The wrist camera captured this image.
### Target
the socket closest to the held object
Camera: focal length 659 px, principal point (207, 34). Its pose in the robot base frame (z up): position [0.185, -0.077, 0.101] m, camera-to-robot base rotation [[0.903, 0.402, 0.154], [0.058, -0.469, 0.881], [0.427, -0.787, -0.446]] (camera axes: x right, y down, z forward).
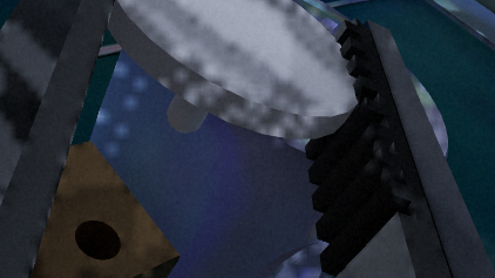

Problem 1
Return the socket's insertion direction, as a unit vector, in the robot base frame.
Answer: [0.00, 0.00, -1.00]

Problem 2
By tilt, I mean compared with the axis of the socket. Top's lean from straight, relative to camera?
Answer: 2° away from the camera.

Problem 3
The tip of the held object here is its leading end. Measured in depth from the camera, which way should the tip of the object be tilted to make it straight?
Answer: Away from the camera

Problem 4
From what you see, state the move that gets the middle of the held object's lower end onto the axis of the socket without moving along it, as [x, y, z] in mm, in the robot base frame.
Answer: [-2.6, -2.6, 0.0]

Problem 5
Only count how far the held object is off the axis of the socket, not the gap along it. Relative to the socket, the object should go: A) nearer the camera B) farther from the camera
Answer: A

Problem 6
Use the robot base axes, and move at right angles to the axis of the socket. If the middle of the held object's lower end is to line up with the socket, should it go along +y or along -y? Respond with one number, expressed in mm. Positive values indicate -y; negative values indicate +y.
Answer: 2.6
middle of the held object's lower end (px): (180, 124)
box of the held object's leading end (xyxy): [163, 112, 196, 137]
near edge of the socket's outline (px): (88, 256)
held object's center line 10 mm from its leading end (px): (215, 62)
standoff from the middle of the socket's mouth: 20.9 mm
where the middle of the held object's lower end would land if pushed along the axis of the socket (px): (119, 232)
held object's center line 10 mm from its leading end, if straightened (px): (214, 63)
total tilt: 2°
